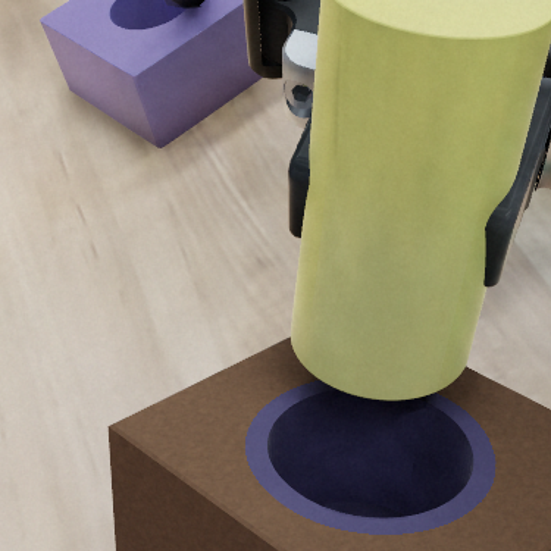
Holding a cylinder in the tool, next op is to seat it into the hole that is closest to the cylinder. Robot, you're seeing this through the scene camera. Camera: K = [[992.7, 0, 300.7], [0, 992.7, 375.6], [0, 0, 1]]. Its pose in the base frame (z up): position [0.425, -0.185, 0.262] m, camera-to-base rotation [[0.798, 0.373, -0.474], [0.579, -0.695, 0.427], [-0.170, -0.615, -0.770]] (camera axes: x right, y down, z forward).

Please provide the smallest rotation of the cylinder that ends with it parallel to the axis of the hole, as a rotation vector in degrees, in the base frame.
[-6, -5, 2]
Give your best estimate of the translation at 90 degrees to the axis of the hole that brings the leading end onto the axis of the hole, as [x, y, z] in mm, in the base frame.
[12.4, -18.7, 7.5]
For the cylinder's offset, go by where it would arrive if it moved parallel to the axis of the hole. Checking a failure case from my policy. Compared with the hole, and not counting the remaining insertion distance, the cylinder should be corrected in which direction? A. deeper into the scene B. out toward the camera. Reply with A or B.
B
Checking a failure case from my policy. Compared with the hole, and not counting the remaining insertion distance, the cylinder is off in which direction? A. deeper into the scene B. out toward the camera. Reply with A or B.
A
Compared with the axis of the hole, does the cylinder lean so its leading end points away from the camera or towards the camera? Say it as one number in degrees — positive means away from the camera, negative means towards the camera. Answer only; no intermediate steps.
+8
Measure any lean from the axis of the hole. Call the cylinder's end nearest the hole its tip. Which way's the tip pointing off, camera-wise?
Away from the camera.
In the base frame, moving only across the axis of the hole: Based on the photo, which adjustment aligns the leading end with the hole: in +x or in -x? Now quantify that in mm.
12.4 mm +x
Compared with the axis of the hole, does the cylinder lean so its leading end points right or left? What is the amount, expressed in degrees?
2° left
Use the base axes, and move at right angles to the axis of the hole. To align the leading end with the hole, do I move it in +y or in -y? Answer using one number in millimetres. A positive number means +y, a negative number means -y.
-18.7
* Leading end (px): (379, 339)
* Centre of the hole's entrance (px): (370, 447)
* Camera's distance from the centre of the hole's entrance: 19.8 cm
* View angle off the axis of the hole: 53°
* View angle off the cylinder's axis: 51°
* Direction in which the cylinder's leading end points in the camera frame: [-0.08, 0.74, 0.67]
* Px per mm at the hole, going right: 5.1
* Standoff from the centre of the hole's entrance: 10.7 mm
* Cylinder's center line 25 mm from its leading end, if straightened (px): (392, 231)
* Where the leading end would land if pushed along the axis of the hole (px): (374, 381)
